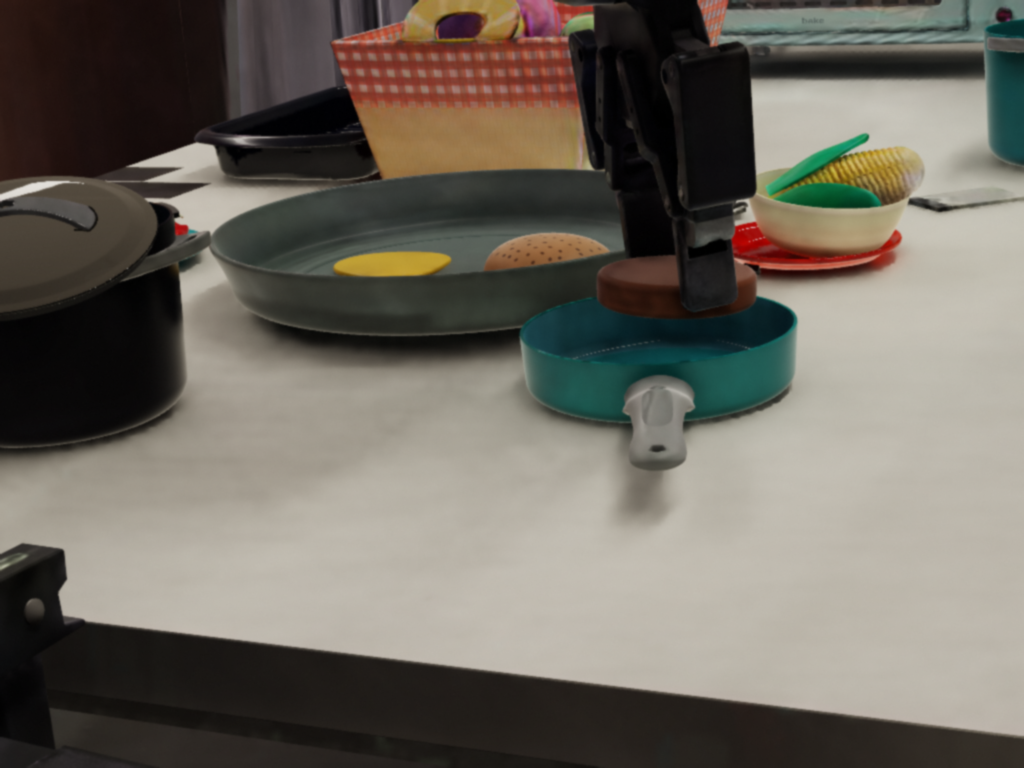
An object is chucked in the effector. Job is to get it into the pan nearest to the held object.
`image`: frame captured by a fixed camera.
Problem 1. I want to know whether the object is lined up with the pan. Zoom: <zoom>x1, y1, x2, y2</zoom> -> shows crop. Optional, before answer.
<zoom>400, 120, 940, 660</zoom>
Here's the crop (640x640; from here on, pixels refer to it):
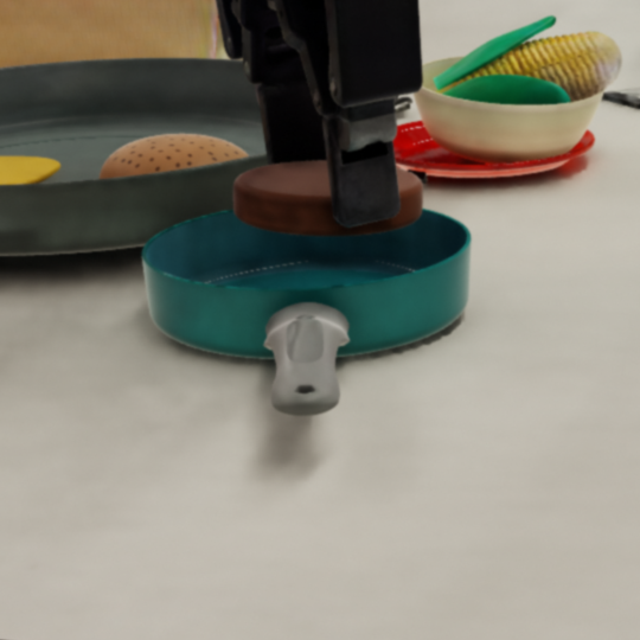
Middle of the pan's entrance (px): (305, 242)
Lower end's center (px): (327, 216)
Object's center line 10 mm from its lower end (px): (327, 187)
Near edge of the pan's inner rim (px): (306, 288)
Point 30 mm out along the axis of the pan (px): (301, 157)
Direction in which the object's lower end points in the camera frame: [0.01, 0.96, 0.26]
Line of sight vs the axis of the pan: 75°
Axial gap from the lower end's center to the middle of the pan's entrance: 0.0085 m
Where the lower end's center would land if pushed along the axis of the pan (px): (328, 239)
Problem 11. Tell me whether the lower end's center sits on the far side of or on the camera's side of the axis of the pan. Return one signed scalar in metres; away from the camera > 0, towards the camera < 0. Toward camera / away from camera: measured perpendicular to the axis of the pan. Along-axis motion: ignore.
+0.0018
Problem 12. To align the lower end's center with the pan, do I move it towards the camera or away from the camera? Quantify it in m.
0.0018 m towards
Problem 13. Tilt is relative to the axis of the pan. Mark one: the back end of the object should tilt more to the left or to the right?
left
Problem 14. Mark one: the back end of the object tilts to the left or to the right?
right
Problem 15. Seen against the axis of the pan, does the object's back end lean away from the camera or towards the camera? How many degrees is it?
2° away
